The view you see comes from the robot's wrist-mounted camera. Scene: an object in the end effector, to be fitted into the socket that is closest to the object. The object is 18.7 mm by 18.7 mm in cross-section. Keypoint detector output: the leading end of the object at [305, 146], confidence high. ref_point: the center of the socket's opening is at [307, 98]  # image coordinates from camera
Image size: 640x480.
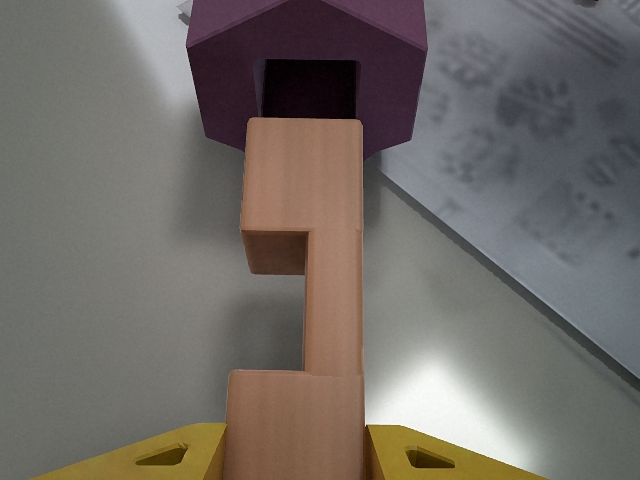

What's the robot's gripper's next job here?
Swing the object's tail end 7.3° closer to the camera, pivoting on its leading end. Shift the object 6.8 mm farther from the camera. Then guide it straight in.
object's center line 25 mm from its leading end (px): [301, 281]
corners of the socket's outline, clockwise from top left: [251, 58], [361, 60], [356, 132], [259, 131]
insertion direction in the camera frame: [0.02, -0.85, 0.52]
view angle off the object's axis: 57.9°
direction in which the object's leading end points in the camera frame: [0.02, -0.91, 0.41]
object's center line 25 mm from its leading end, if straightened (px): [301, 272]
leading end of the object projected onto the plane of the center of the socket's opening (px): [308, 72]
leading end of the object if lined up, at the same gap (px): [304, 170]
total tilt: 7.3°
